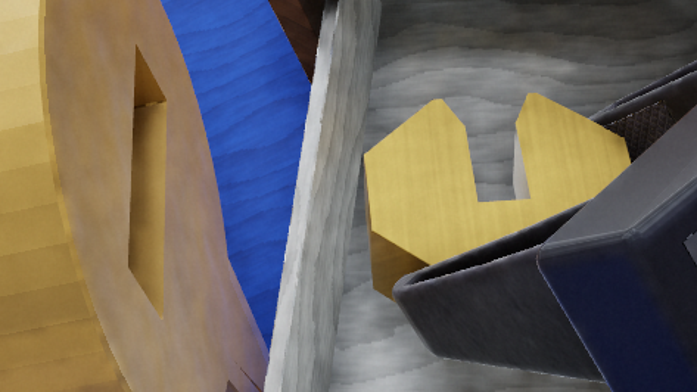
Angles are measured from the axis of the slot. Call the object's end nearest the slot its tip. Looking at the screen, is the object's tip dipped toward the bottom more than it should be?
No
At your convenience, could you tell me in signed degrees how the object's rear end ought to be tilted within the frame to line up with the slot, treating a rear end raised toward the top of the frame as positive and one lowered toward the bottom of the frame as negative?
+8°
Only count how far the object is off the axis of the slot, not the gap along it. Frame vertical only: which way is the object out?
Toward the bottom
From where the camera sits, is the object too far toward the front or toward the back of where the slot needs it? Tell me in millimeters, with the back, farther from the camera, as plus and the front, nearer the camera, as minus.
+21 mm
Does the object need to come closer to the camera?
Yes.
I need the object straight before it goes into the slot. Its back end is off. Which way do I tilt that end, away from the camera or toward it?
Toward the camera.
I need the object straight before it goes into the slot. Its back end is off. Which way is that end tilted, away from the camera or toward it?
Away from the camera.
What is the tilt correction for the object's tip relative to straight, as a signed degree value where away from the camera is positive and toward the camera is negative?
+12°
